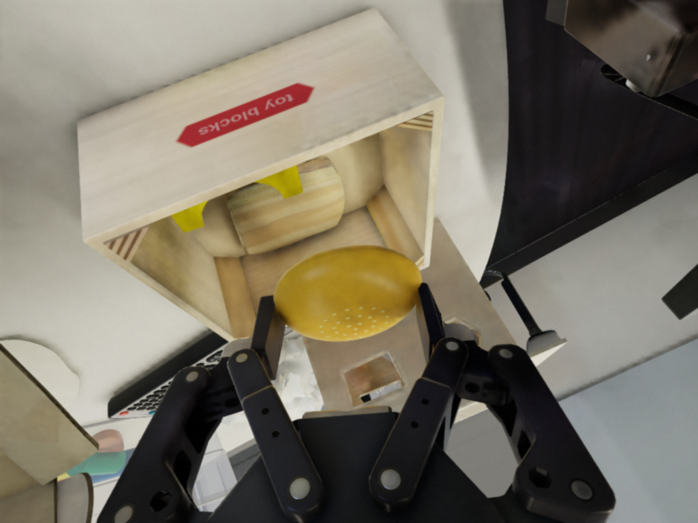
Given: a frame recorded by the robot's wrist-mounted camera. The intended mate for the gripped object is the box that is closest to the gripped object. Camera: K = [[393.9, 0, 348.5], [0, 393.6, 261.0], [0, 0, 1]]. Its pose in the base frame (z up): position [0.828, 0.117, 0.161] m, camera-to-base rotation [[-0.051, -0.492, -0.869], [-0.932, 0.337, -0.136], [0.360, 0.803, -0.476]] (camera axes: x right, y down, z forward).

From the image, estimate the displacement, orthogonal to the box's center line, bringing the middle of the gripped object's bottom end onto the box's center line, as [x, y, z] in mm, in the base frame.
[10.6, 11.8, 0.0]
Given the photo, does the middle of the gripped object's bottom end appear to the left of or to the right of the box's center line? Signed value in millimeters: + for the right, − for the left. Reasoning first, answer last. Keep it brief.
Leading end at (347, 286), box at (311, 257)
Gap along the axis ≈ 16.2 mm
Pushed straight in, it lands at (335, 260)
Its miss has a component of 21.7 px to the right
Scale that way ≈ 2.02 px/mm
Offset = 21.7 / 2.02 = 10.7 mm
=> +10.7
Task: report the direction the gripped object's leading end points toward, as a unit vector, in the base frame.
[-0.08, -0.20, -0.98]
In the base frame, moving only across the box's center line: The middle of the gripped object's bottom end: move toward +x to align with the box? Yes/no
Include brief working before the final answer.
Move to the right ≈ -10.8 mm, along [0.09, -1.00, 0.00]
Move further from the camera ≈ -11.6 mm, along [-1.00, -0.09, 0.00]
x: -10.8 × 0.09 + -11.6 × -1.0 = 10.6 mm
=> Yes
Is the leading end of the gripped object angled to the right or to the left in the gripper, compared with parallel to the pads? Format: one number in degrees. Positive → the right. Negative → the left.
-7
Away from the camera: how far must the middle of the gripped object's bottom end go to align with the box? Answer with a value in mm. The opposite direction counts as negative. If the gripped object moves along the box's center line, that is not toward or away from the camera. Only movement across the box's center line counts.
-11.6
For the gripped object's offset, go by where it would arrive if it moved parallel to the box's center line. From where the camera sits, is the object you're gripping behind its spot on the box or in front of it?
Behind
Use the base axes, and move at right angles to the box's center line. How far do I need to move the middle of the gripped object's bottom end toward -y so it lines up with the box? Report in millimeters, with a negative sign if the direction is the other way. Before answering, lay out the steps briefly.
Move to the right ≈ -10.8 mm, along [0.09, -1.00, 0.00]
Move further from the camera ≈ -11.6 mm, along [-1.00, -0.09, 0.00]
y: -10.8 × -1.0 + -11.6 × -0.09 = 11.8 mm
=> -11.8
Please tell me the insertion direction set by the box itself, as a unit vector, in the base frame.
[0.00, 0.00, -1.00]
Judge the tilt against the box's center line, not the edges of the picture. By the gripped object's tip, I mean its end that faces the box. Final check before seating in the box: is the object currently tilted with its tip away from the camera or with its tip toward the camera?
It is tilted with its tip 6° away from the camera.
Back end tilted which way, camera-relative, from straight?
Toward the camera.
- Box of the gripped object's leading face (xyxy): [275, 242, 417, 319]
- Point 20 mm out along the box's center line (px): (325, 292)
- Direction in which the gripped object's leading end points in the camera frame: [-0.16, -0.81, 0.56]
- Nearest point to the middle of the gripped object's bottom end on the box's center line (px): (322, 285)
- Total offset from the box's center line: 15.8 mm
